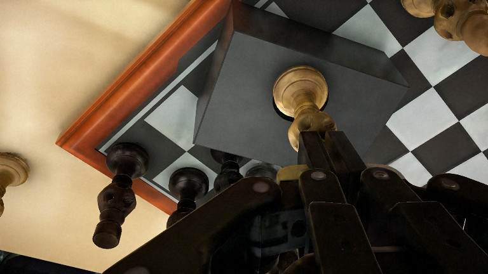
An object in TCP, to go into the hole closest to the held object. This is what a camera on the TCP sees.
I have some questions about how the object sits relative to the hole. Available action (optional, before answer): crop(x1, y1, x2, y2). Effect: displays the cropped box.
crop(220, 10, 370, 160)
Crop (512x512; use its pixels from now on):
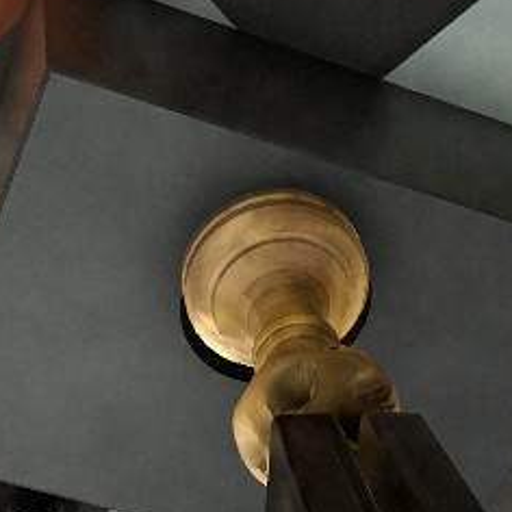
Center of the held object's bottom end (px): (271,269)
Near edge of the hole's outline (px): (251,223)
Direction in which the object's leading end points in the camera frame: [-0.03, -0.57, 0.82]
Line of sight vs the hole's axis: 33°
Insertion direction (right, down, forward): [-0.04, -0.59, 0.80]
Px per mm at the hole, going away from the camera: 5.3

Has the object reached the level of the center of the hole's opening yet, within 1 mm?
Yes
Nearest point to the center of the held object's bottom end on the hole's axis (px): (276,306)
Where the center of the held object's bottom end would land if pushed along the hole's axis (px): (270,266)

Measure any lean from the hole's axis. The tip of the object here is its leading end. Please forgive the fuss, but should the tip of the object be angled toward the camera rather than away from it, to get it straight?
Yes

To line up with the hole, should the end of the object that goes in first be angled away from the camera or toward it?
toward

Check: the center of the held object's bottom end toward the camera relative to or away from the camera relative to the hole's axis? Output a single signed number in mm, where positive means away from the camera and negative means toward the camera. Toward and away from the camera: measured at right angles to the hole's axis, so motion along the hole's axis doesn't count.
-7.0

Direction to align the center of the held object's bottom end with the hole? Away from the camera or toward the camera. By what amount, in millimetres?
Away, 7.0 mm
